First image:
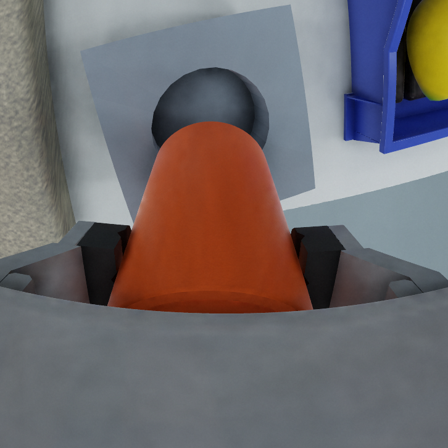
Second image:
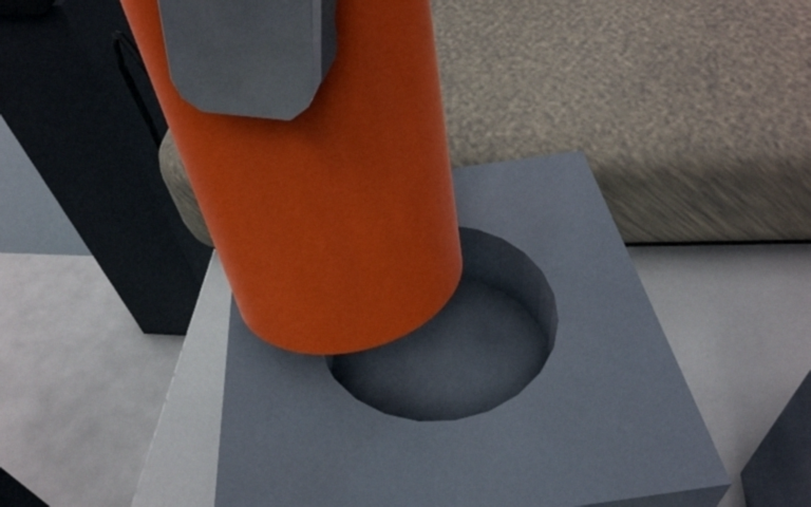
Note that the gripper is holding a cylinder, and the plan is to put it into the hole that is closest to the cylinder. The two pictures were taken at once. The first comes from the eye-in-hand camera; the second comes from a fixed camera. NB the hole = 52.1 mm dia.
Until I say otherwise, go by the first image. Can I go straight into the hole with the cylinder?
Not yet. Tilt the cylinder's tail end 12.0° right and 5.0° up in the image, pivoting on its leading end. Shift the cylinder 2.5 mm right and 18.0 mm up in the image. Then guide it straight in.
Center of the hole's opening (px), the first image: (212, 128)
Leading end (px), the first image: (210, 174)
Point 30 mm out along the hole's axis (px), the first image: (230, 150)
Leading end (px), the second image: (350, 276)
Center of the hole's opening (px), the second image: (435, 311)
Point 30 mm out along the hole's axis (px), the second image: (426, 215)
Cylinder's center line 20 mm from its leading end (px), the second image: (331, 197)
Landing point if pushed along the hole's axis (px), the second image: (356, 300)
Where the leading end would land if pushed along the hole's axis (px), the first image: (206, 167)
